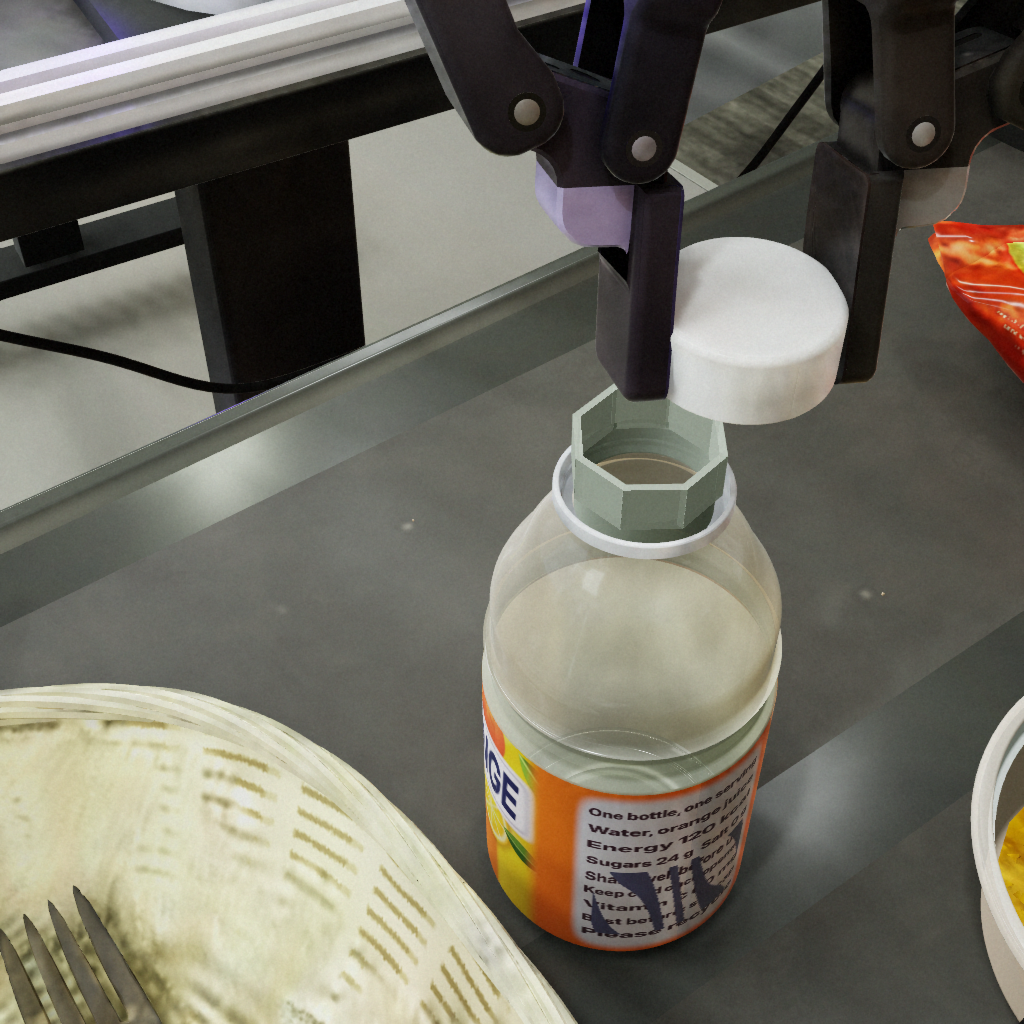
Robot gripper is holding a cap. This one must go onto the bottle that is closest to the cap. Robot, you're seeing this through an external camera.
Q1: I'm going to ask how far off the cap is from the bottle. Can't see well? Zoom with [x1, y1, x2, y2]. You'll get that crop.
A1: [430, 80, 1010, 660]
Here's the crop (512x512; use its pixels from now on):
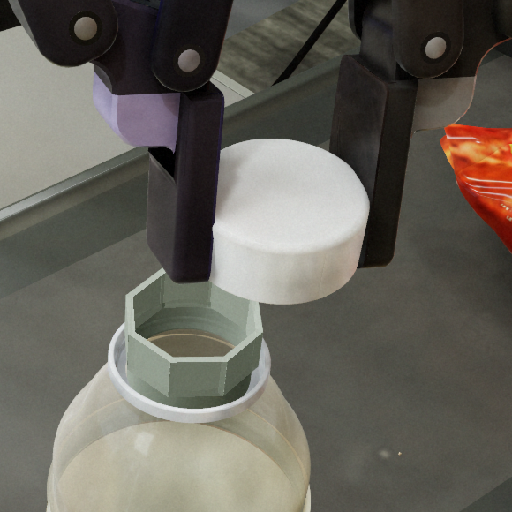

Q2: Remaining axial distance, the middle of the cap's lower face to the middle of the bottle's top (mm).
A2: 12 mm

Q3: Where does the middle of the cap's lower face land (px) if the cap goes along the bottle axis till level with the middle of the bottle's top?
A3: x=264, y=291

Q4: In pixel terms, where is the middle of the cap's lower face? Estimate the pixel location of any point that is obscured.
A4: x=272, y=245

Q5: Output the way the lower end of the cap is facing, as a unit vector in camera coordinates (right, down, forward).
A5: [-0.02, 0.68, 0.74]

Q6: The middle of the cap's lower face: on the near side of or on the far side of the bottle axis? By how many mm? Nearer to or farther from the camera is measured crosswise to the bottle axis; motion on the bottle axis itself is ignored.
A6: far side, 9 mm

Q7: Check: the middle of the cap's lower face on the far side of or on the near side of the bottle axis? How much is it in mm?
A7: far side, 9 mm

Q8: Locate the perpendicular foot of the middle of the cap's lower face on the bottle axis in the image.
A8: x=199, y=266

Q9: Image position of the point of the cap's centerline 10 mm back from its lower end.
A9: x=278, y=206

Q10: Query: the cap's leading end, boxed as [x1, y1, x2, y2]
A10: [185, 190, 359, 305]
